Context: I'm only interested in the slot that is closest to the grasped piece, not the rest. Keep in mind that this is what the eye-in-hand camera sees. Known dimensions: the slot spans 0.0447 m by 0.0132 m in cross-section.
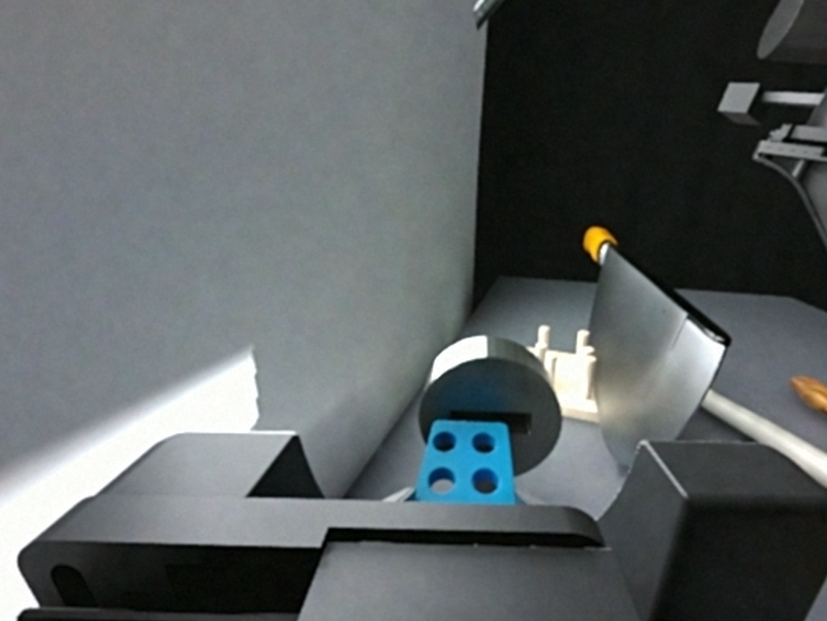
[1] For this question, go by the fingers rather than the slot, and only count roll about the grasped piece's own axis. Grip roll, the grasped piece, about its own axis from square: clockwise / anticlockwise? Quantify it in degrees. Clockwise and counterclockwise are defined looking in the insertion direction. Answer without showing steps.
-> Anticlockwise, 2.3°

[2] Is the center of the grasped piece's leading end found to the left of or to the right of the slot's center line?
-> Left

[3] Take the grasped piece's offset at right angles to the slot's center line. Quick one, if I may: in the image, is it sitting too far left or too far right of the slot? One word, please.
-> left

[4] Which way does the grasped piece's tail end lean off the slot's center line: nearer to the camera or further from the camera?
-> Further

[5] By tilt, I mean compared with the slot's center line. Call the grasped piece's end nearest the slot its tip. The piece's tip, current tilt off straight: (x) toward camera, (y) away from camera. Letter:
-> x
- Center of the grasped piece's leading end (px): (469, 426)
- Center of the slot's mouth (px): (489, 422)
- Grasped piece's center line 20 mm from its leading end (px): (468, 460)
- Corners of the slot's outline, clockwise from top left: (448, 410), (532, 413), (530, 434), (448, 431)
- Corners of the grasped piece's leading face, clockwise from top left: (434, 419), (505, 421), (504, 433), (435, 431)
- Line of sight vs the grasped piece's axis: 47.6°
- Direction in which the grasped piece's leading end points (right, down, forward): [0.06, -0.42, 0.90]
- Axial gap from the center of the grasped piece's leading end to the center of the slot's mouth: 4 mm
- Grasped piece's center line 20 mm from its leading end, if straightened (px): (468, 454)
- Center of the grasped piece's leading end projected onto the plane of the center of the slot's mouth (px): (470, 421)
